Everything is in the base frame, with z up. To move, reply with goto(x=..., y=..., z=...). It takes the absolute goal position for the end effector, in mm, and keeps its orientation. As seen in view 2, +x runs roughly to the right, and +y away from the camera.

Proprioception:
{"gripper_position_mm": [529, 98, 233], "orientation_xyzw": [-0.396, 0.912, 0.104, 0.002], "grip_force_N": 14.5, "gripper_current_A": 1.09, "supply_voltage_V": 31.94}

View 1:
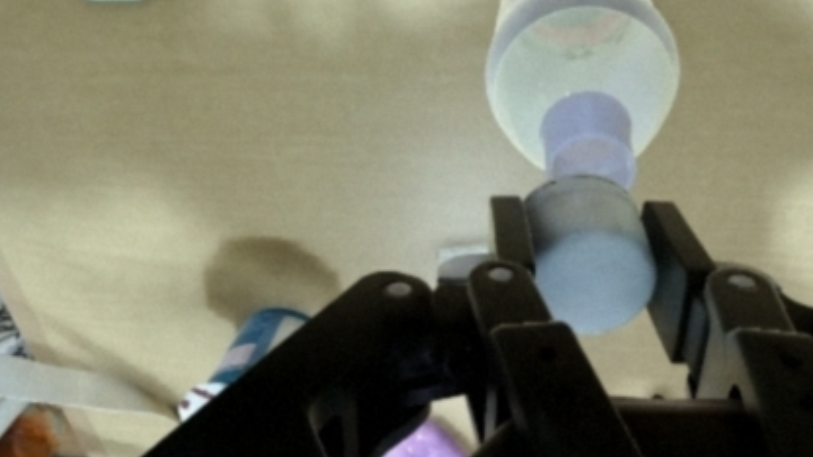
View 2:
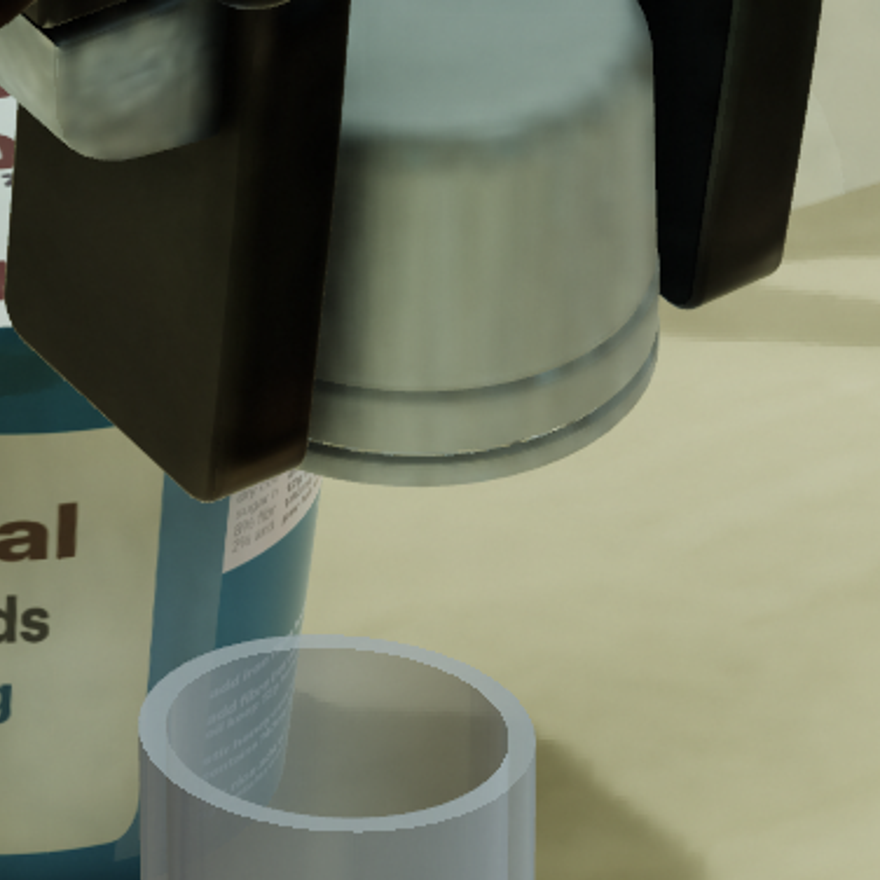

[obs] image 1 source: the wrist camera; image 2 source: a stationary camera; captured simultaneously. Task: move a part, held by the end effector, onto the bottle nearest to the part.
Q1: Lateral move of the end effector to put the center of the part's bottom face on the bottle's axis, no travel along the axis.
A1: goto(x=526, y=93, z=233)
